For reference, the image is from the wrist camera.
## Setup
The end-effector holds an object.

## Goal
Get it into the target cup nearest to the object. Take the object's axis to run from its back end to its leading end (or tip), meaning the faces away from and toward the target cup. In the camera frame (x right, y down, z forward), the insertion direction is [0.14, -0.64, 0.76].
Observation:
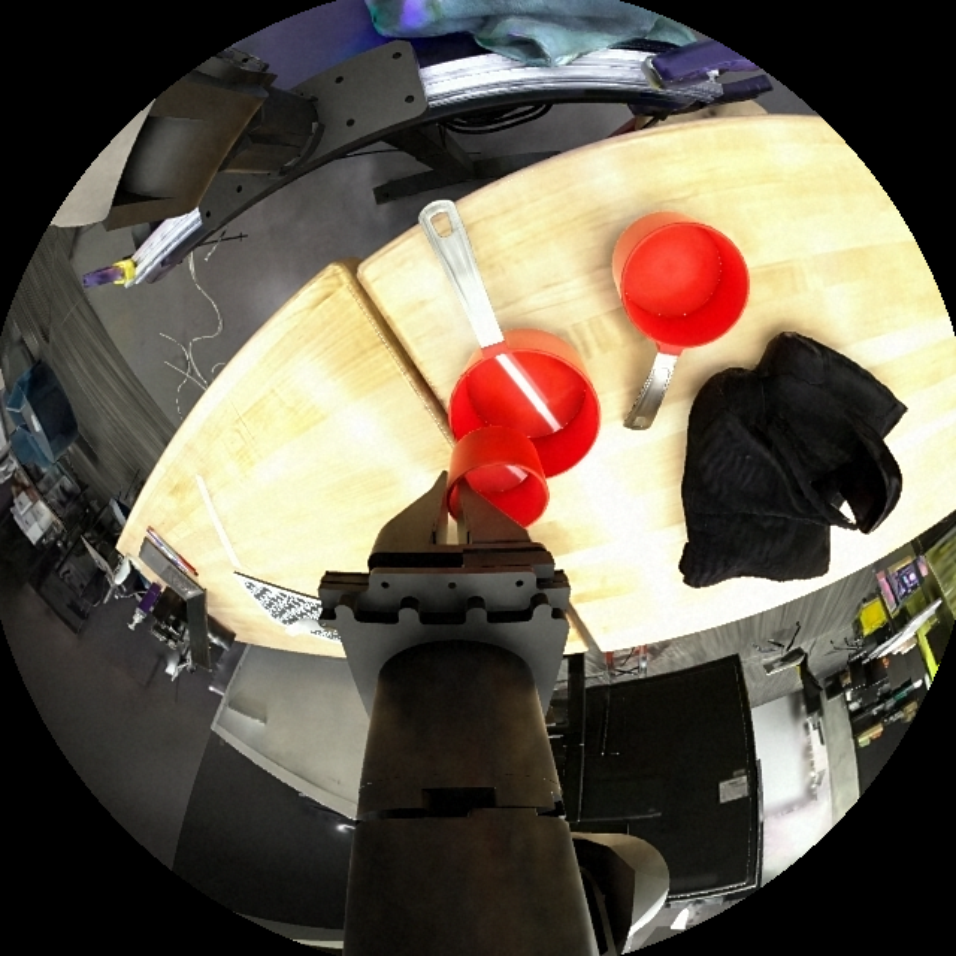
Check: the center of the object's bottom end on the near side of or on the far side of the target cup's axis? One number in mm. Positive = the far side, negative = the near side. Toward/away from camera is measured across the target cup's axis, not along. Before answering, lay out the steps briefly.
Leading end at (493, 460), target cup at (524, 422)
Gap along the axis ≈ 9.1 mm
Pushed straight in, it lands at (495, 451)
Its miss has a component of 32.4 px to the far side
Scale that way ≈ 1.43 px/mm
Offset = 32.4 / 1.43 = 22.7 mm
=> 22.7
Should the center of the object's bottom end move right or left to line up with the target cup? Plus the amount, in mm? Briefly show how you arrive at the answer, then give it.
Leading end at (493, 460), target cup at (524, 422)
Gap along the axis ≈ 9.1 mm
Pushed straight in, it lands at (495, 451)
Its miss has a component of 25.6 px left
Scale that way ≈ 1.71 px/mm
Offset = 25.6 / 1.71 = 15.0 mm
=> Right, 15.0 mm
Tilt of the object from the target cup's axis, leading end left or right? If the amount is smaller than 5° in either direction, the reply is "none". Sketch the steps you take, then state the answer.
Leading end at (493, 460)
30 mm back along its center line: (497, 496)
If it were straight, that would be at (487, 495)
The difference has a component of 9.6 px right
At about 1.93 px/mm, that's 9.6 / 1.93 = 5.0 mm
Its back end leans asin(5.0 / 30) = 10° that way, so its leading end points left
=> Left
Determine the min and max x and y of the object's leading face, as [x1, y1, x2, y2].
[451, 425, 535, 491]
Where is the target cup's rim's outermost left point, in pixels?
(450, 414)
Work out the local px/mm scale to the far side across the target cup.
1.5
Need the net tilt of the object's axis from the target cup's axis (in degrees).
10°
